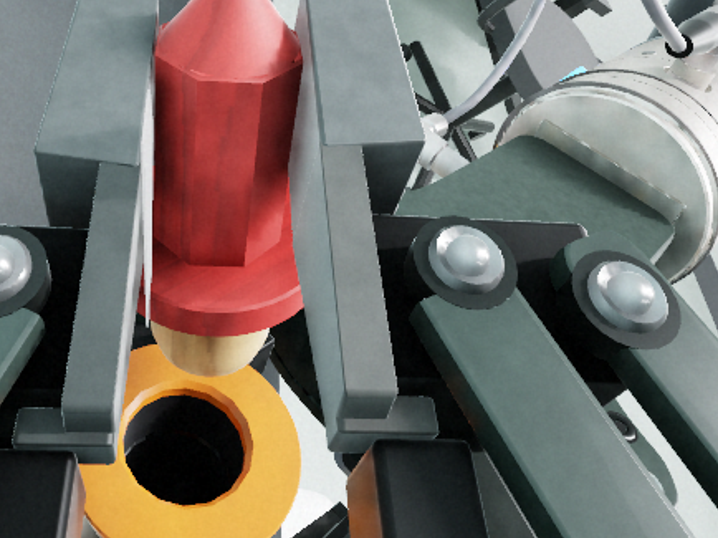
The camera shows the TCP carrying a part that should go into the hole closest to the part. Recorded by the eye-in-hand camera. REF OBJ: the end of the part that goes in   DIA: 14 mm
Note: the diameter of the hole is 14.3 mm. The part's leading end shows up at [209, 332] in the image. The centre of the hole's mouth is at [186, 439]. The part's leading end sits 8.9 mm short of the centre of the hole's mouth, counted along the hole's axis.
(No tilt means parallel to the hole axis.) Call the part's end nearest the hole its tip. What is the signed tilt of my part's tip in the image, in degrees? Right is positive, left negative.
7°
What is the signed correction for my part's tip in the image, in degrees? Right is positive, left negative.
-7°
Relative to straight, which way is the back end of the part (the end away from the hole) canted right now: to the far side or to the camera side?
Camera side
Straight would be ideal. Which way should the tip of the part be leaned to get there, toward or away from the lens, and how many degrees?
Toward the lens, 3°
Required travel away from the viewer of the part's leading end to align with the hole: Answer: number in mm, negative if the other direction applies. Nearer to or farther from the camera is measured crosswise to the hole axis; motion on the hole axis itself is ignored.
-8.2
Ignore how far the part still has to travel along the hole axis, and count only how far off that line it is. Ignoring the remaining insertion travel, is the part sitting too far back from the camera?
Yes.
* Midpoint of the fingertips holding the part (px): [225, 34]
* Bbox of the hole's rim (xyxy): [122, 383, 248, 503]
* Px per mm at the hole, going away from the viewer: 7.9
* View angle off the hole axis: 34°
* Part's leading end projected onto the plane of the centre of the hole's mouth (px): [196, 380]
